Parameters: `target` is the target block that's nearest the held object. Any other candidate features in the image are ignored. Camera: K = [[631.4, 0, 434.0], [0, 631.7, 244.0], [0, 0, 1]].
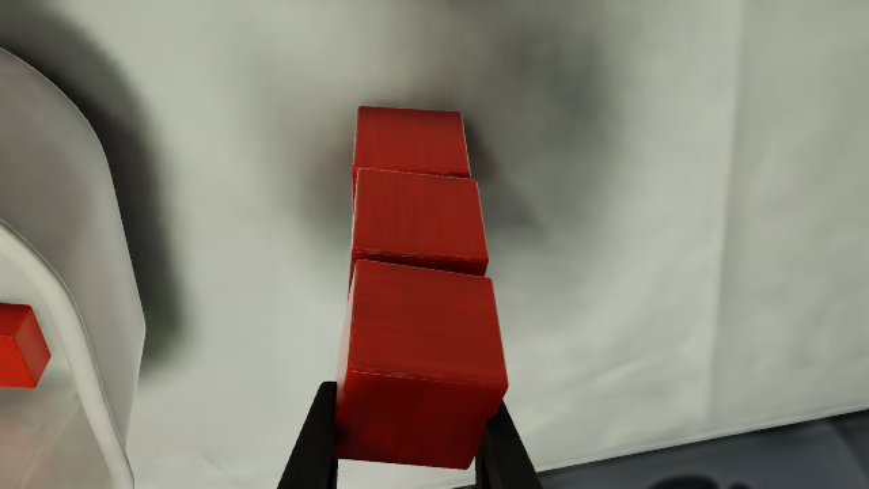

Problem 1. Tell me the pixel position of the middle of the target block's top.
(413,301)

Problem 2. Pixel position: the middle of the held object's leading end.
(412,313)

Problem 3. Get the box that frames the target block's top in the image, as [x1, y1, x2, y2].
[343, 248, 491, 345]

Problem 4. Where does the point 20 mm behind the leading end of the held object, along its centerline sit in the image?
(413,381)

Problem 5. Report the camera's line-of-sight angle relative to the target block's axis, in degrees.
48

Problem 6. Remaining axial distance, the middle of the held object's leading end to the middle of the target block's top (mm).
2.6 mm

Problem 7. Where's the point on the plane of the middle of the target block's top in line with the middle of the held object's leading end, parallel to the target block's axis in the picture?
(412,305)

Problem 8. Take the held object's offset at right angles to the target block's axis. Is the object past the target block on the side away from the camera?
Yes

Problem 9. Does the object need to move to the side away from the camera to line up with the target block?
No

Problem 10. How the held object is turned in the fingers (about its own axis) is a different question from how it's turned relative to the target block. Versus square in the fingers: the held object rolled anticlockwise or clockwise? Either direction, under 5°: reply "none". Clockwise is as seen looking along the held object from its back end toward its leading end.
clockwise

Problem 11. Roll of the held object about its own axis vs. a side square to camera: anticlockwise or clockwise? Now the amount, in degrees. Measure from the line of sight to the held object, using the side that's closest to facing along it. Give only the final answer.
12° clockwise

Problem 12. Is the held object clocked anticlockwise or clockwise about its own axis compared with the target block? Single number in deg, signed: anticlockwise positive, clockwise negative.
-4

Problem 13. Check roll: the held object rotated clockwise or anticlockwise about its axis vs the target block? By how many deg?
4° clockwise

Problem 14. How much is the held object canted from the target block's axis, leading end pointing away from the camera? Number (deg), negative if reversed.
3

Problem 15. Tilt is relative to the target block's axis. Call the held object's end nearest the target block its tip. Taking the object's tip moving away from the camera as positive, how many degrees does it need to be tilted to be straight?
-3°
